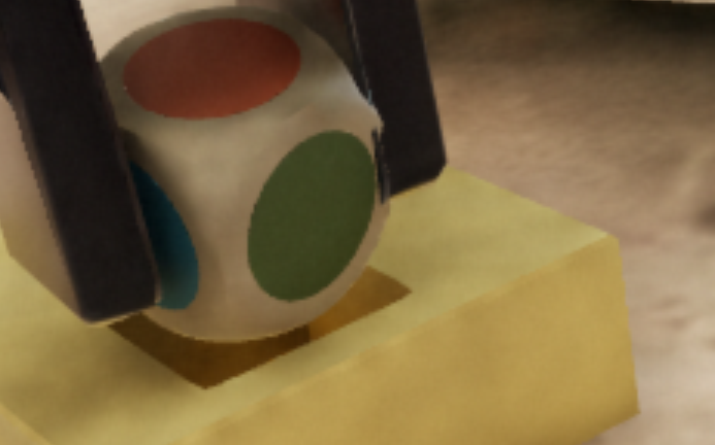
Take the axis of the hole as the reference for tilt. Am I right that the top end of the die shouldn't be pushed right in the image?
Yes
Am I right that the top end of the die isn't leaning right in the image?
No
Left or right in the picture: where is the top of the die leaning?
Right
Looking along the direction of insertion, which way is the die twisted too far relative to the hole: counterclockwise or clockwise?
counterclockwise
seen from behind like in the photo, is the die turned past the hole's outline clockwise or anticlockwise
anticlockwise
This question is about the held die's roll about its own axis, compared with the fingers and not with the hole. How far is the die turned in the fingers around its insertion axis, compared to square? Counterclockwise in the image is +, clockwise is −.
15°
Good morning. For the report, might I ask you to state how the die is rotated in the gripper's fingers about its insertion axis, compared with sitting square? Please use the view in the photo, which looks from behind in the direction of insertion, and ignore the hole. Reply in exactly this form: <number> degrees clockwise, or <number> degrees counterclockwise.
15 degrees counterclockwise
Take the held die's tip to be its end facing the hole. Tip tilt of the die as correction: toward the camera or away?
As correction, the tip should be tilted 12° toward the camera.
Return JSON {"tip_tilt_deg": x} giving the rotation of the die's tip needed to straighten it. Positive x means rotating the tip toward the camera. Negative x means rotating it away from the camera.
{"tip_tilt_deg": 12}
